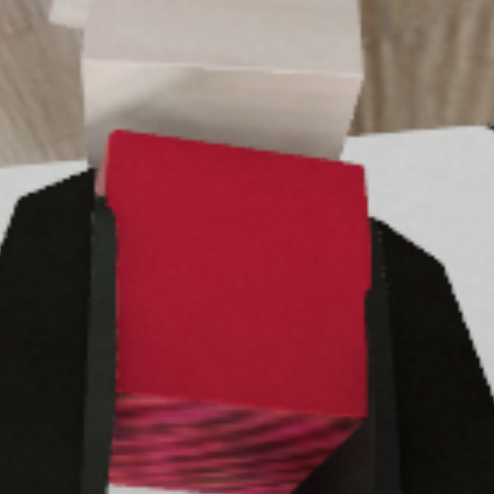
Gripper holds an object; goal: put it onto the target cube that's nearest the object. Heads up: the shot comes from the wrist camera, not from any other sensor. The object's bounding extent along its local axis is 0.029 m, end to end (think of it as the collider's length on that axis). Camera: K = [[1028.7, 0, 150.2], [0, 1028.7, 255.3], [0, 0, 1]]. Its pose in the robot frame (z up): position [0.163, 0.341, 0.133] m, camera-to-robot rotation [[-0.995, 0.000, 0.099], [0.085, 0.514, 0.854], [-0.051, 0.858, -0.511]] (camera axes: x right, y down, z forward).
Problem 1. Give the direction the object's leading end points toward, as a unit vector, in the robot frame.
[0.01, -0.02, -1.00]
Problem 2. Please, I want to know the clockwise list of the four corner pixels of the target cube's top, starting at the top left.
[78, 63], [367, 77], [322, 229], [89, 217]
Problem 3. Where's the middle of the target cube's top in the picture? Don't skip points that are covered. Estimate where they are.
[213, 154]
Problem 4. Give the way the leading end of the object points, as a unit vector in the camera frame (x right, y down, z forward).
[0.04, -0.87, 0.49]
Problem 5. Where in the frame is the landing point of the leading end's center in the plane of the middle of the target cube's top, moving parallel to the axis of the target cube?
[211, 184]
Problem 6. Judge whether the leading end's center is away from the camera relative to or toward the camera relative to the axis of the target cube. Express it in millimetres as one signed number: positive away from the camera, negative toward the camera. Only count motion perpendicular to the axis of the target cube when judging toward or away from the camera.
+5.9
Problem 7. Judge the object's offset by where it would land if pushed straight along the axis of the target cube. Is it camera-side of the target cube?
No.
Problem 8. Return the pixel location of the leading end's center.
[210, 214]
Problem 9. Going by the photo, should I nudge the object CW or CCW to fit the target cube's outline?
Nudge it 10° CCW.
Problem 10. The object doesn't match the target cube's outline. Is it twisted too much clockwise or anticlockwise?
clockwise
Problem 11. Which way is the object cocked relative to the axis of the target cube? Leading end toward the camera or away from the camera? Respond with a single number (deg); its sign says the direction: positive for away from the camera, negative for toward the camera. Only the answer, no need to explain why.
-1
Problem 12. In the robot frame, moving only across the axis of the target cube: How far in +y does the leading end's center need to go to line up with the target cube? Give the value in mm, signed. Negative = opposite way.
-5.9
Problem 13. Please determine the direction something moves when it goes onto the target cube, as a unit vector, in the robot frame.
[0.00, 0.00, -1.00]
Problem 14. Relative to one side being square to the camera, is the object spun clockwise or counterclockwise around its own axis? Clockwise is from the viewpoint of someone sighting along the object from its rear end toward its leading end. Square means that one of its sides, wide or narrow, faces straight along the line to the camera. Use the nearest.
clockwise
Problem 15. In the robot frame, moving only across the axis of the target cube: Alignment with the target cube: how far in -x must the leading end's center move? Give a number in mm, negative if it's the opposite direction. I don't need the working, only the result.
+0.4
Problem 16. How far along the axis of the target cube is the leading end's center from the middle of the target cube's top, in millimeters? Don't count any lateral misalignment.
4.5 mm
